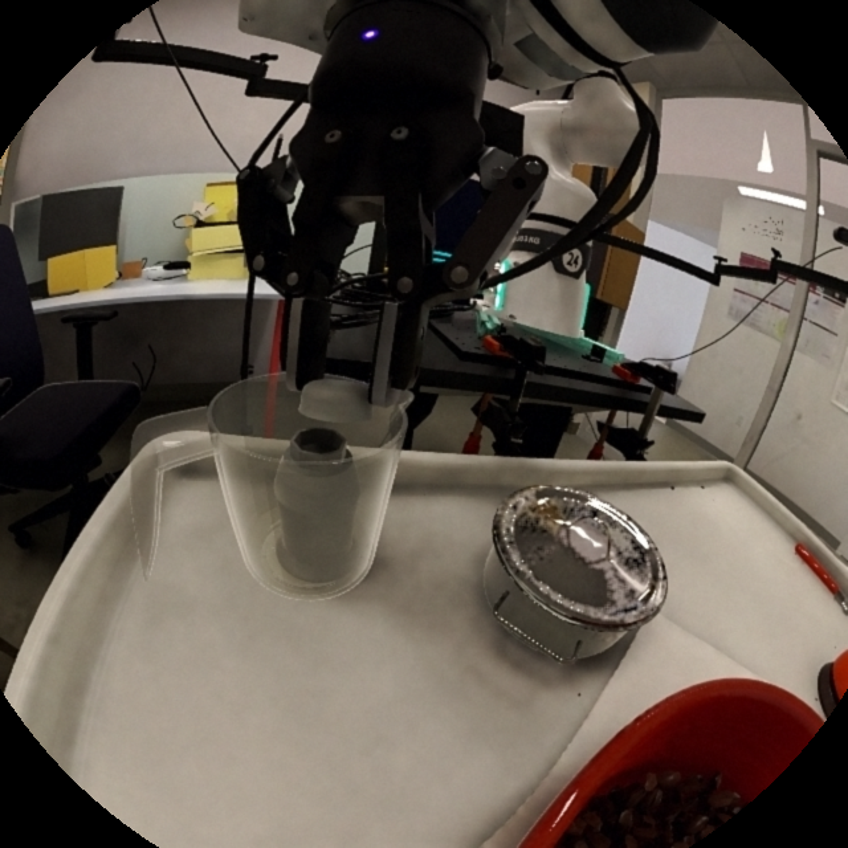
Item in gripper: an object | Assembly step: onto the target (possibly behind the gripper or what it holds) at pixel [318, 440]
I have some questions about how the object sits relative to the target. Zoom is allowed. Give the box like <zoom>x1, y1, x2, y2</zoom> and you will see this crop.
<zoom>240, 340, 400, 500</zoom>
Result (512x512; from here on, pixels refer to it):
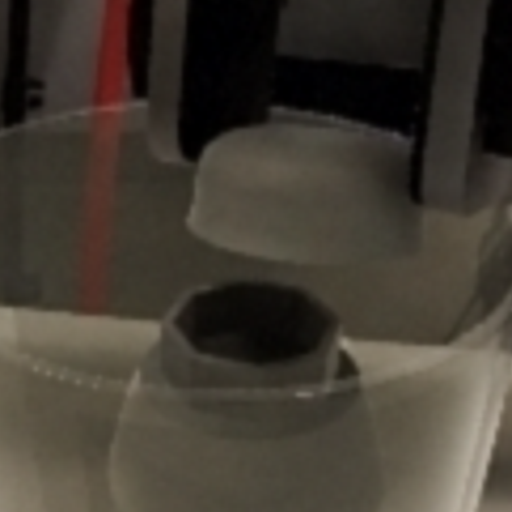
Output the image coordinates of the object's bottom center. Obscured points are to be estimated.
(307, 228)
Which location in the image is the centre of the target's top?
(252, 321)
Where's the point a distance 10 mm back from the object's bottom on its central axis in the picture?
(315, 147)
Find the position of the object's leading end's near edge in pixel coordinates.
(309, 263)
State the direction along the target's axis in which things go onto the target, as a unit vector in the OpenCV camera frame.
[-0.18, 0.88, 0.43]
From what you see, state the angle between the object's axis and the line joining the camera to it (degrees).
75
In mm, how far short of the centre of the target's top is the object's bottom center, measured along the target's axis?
14.7 mm
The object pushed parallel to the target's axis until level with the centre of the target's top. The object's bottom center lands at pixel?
(300, 332)
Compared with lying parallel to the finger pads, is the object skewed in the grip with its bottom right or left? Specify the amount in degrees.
0 degrees
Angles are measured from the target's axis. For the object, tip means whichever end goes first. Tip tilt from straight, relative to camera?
11° toward the camera.
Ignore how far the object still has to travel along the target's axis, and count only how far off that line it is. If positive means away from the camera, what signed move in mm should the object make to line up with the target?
+2.0 mm
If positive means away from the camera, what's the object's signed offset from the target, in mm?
-2.0 mm
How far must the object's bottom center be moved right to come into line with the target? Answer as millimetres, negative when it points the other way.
-6.4
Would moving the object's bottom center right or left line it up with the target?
left
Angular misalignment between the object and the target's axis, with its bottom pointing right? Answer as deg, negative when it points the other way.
-1
